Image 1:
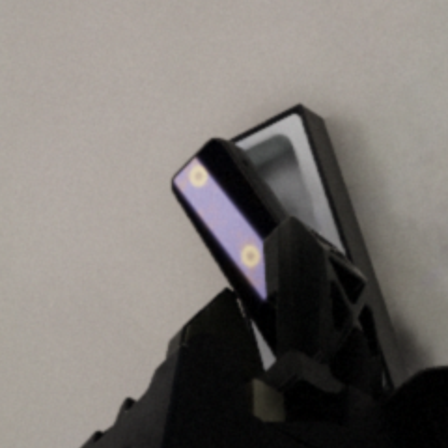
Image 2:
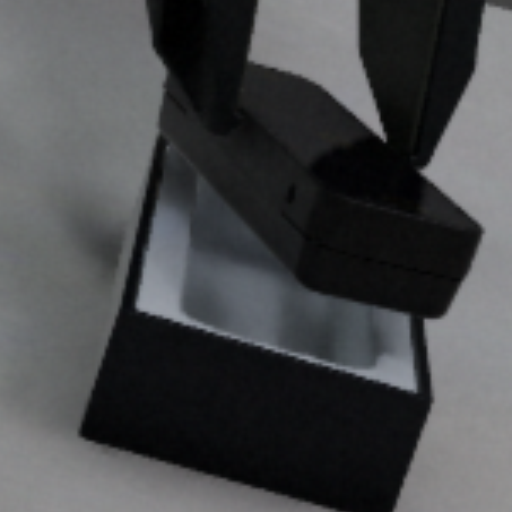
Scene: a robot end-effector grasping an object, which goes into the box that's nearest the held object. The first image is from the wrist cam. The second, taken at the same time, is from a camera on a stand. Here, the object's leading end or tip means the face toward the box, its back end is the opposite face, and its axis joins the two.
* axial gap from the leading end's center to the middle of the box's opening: 5.2 mm
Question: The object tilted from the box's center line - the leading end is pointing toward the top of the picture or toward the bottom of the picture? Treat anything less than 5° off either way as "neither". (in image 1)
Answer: neither
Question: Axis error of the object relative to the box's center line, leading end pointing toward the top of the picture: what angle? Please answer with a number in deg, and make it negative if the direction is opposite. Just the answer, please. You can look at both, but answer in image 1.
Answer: 3.3
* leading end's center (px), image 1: (280, 258)
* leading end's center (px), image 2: (290, 220)
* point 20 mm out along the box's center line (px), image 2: (322, 136)
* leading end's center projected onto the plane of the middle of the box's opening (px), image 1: (287, 258)
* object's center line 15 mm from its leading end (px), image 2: (320, 133)
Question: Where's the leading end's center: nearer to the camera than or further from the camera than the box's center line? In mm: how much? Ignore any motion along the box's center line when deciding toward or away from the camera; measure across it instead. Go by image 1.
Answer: nearer, 0.4 mm
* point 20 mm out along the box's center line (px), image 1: (257, 259)
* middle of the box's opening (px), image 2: (283, 250)
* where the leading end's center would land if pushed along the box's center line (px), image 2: (280, 250)
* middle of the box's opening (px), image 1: (286, 260)
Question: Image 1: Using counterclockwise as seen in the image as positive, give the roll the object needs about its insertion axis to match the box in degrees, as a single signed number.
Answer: -17.6
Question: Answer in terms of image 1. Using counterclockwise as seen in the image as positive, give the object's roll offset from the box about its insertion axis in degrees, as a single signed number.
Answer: 17.6
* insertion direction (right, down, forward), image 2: [-0.35, 0.91, 0.23]
